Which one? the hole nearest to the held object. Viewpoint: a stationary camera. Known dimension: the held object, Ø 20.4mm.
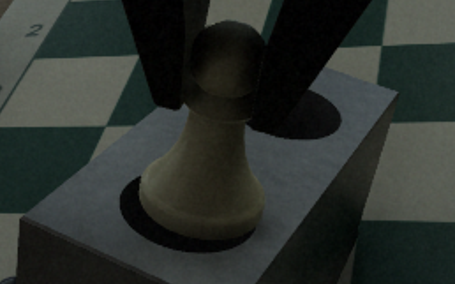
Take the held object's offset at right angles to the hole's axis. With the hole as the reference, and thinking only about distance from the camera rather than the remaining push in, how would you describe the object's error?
Further from the camera than the target
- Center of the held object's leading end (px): (200, 204)
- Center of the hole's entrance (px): (188, 208)
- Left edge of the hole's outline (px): (120, 195)
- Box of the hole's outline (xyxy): [119, 169, 257, 253]
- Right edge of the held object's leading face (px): (261, 216)
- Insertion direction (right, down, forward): [-0.13, 0.83, 0.54]
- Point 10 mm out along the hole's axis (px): (197, 157)
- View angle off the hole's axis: 54.5 degrees
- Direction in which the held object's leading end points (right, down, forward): [-0.13, 0.83, 0.54]
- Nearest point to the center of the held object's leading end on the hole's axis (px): (188, 208)
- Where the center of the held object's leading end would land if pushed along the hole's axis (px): (200, 204)
